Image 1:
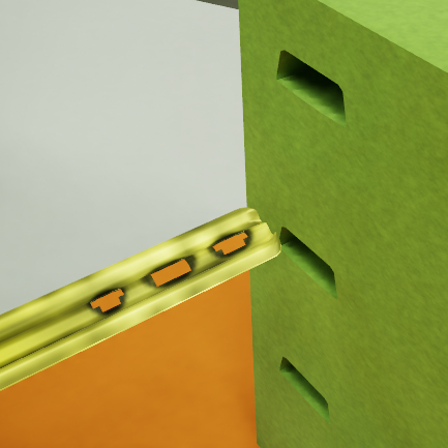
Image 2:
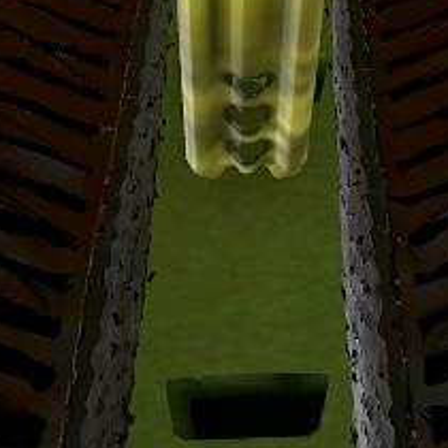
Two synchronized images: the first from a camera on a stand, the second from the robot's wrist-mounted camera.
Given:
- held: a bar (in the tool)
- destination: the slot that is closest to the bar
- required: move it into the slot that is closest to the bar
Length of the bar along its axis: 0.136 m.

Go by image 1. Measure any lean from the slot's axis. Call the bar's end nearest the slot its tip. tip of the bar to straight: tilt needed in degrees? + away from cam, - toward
+8°
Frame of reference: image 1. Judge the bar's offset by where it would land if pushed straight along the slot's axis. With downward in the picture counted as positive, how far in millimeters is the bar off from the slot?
-8.8 mm
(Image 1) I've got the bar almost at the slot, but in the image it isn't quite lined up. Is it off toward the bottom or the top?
top
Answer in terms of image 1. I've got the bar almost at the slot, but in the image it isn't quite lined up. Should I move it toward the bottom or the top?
bottom
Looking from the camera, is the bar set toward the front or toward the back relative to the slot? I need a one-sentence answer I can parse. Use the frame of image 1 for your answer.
It is set toward the front.
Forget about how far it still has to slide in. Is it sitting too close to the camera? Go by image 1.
Yes
